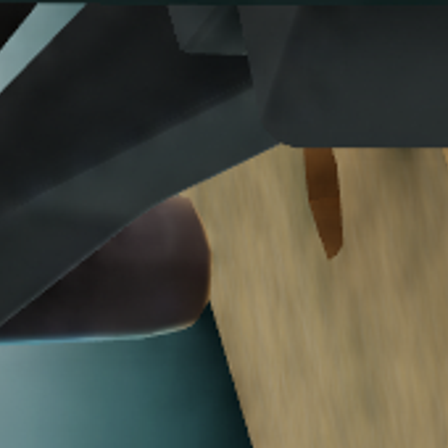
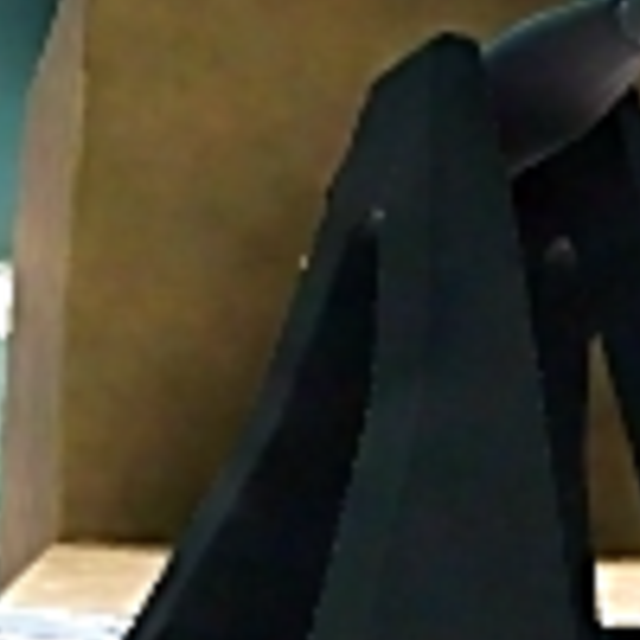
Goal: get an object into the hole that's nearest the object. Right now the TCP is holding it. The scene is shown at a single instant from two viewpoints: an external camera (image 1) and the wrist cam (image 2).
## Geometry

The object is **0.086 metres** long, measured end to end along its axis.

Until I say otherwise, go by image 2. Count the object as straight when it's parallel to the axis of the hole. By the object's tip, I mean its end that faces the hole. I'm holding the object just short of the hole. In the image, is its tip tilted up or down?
Up
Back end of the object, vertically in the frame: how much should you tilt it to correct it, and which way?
7°, up
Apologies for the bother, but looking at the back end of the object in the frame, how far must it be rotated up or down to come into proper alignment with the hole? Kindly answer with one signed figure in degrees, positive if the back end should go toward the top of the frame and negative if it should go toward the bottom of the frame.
+7°
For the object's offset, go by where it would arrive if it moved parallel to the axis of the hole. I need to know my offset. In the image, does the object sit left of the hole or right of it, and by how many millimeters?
Left of it, 0.9 mm
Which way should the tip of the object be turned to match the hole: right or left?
Right
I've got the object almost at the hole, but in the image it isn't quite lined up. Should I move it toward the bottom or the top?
bottom
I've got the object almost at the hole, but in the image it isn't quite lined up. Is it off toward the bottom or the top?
top
